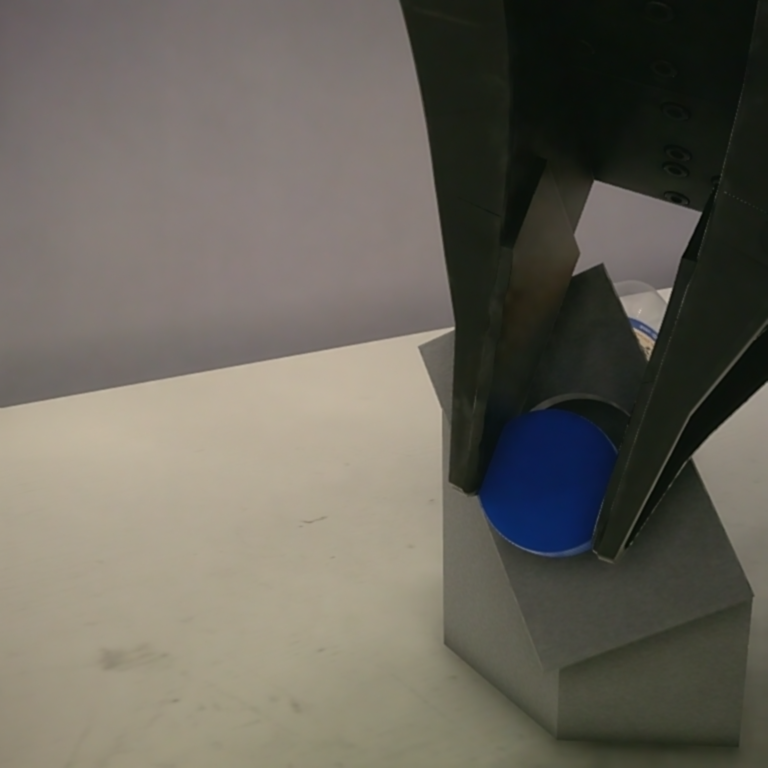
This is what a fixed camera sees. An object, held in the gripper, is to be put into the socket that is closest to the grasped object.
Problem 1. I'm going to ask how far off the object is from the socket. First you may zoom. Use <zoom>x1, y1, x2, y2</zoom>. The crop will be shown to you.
<zoom>398, 250, 768, 620</zoom>
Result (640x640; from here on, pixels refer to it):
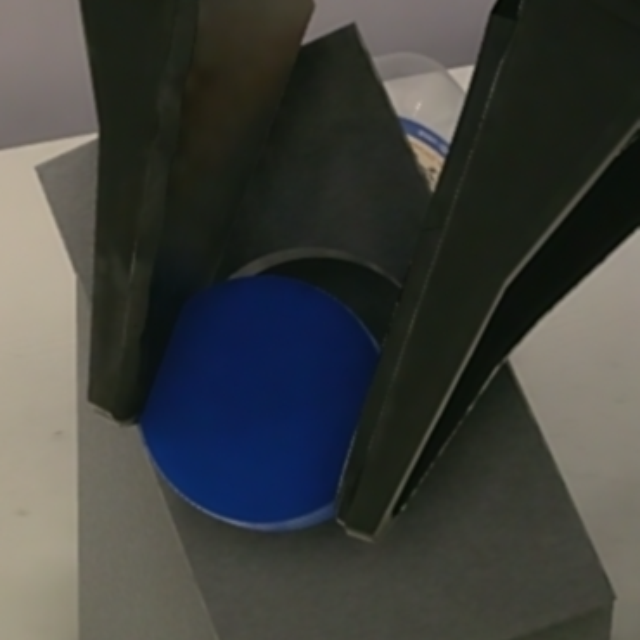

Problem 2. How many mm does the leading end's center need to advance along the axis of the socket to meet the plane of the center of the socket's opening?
Hard to tell when looking along the axis: probably 1 to 27 mm. A look from the side would settle it.

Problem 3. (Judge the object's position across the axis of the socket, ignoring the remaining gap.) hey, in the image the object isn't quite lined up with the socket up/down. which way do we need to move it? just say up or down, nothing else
up
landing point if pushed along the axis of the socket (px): [287, 417]
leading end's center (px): [272, 408]
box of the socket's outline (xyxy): [185, 248, 436, 496]
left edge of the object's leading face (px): [153, 411]
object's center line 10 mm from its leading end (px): [260, 398]
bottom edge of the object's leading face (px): [276, 531]
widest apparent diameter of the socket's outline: 252 px
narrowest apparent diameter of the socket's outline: 248 px
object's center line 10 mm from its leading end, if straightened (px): [259, 400]
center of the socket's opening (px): [308, 370]
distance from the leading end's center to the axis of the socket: 7 mm
